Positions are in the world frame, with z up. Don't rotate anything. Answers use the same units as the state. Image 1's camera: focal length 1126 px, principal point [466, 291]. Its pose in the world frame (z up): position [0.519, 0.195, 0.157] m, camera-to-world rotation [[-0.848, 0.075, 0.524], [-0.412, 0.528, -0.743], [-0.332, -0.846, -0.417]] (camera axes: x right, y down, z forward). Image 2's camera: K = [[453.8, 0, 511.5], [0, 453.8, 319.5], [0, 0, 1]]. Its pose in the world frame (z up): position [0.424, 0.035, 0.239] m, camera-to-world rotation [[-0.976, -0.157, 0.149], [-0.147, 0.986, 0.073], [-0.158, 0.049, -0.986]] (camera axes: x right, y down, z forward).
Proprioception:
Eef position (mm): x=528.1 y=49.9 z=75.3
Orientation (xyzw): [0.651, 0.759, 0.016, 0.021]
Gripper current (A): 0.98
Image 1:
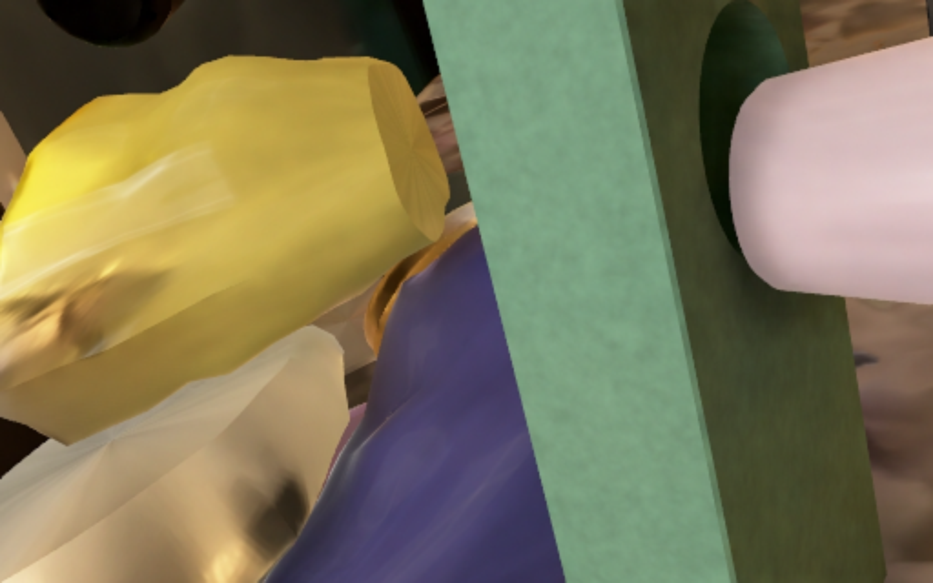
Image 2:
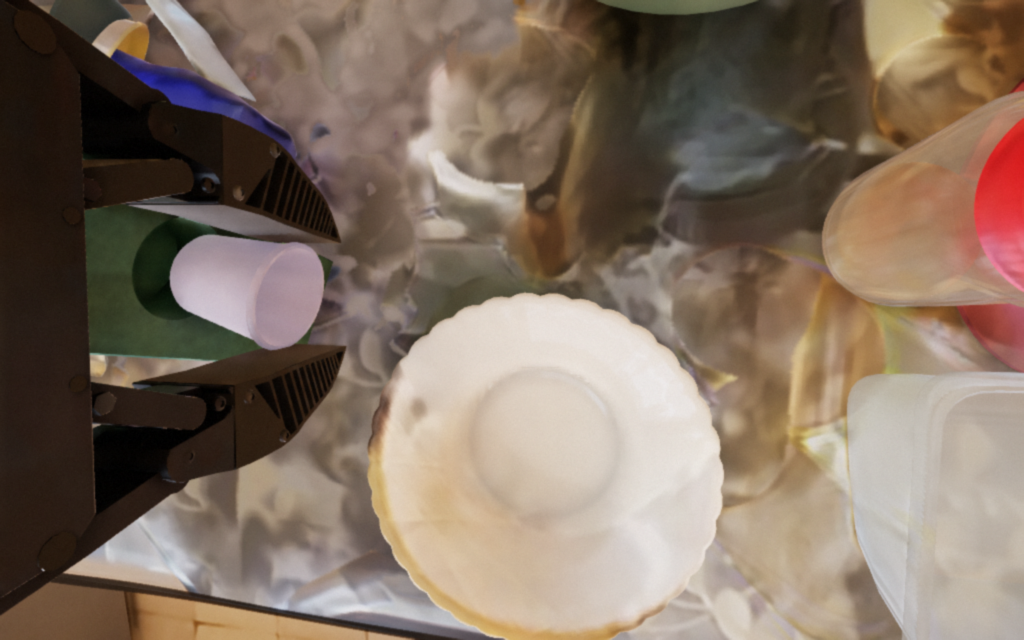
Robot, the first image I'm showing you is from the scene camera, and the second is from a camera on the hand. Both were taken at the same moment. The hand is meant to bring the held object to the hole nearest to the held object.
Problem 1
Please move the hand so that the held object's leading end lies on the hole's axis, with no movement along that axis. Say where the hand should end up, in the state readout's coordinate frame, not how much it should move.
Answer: x=528.0 y=49.0 z=83.3

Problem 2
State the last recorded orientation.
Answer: [0.651, 0.759, 0.016, 0.021]
